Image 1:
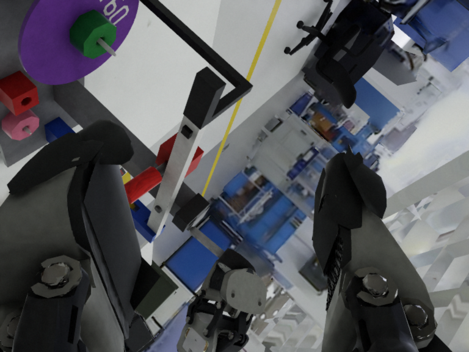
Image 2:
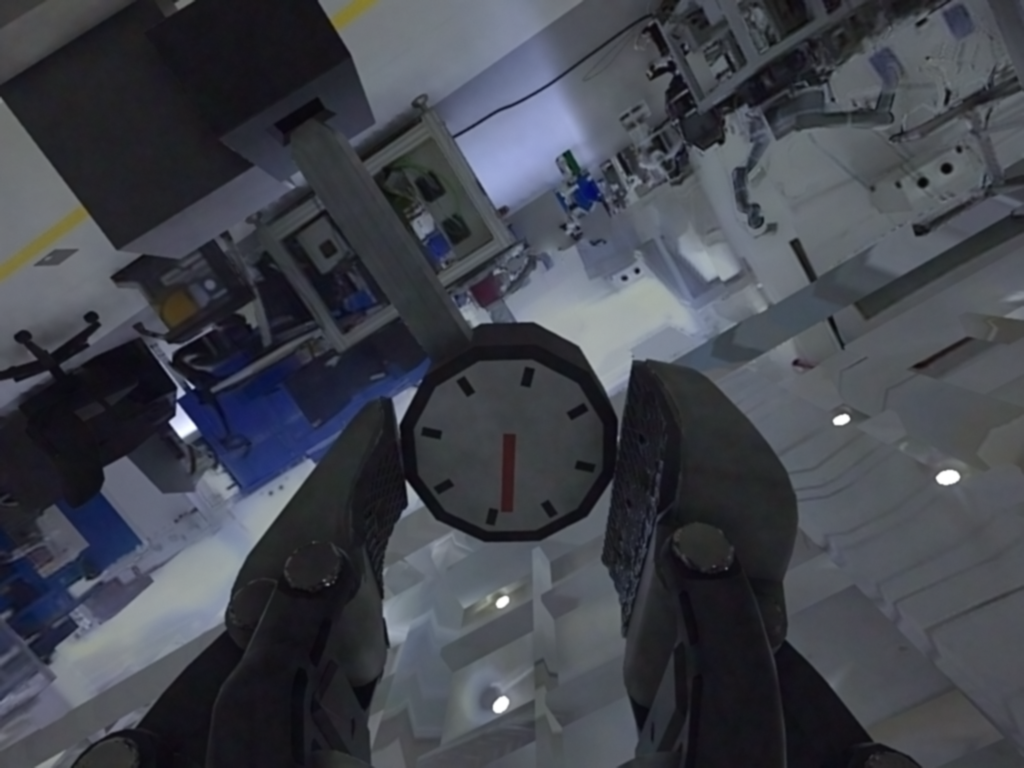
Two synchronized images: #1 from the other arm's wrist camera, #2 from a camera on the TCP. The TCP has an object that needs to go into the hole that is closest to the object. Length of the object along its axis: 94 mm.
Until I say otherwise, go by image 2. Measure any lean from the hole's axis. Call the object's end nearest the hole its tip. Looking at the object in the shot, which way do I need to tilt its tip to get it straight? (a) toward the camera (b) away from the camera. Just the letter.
b
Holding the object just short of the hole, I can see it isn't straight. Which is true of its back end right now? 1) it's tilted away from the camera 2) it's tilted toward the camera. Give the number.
1
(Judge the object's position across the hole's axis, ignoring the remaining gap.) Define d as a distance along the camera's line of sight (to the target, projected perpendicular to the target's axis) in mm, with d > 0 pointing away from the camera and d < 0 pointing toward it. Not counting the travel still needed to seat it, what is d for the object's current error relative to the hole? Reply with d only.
-9
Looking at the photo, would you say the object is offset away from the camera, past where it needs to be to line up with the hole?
No
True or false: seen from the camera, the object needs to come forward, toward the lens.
False
